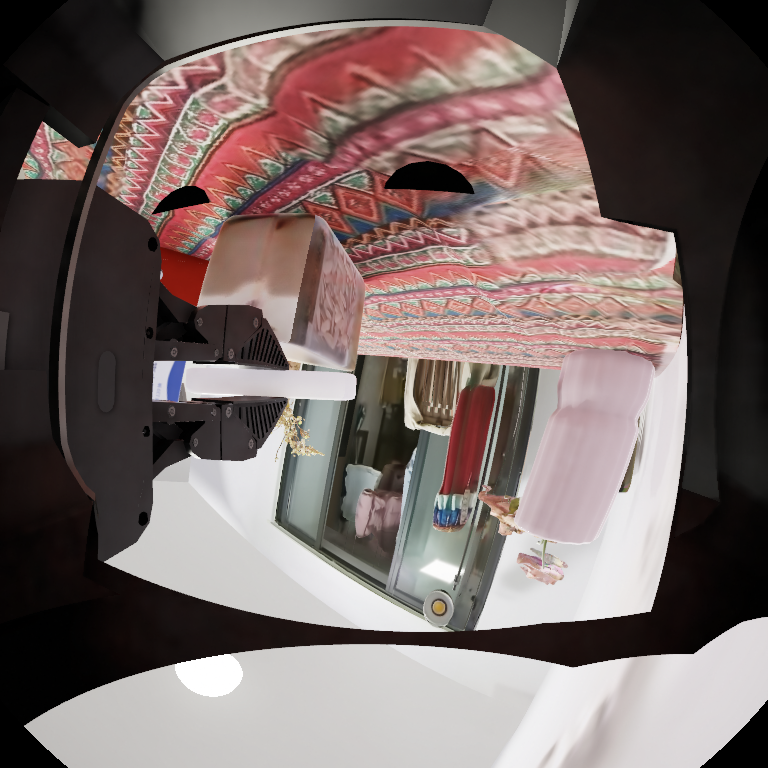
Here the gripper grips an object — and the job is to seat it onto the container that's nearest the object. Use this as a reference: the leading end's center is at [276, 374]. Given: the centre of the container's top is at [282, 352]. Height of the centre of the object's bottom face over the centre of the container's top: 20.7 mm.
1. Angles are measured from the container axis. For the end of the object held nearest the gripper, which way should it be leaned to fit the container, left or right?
left
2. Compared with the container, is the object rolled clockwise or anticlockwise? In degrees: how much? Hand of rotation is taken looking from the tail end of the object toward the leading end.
17° clockwise
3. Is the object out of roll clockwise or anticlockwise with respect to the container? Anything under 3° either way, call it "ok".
clockwise
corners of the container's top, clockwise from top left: [186, 326], [294, 341], [356, 372], [274, 358]
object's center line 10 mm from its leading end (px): [276, 385]
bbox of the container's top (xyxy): [186, 326, 356, 372]
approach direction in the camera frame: [0.19, -0.98, 0.07]
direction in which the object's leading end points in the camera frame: [0.03, -1.00, 0.03]
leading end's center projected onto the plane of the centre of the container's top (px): [282, 350]
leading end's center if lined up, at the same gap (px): [277, 374]
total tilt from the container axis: 10°
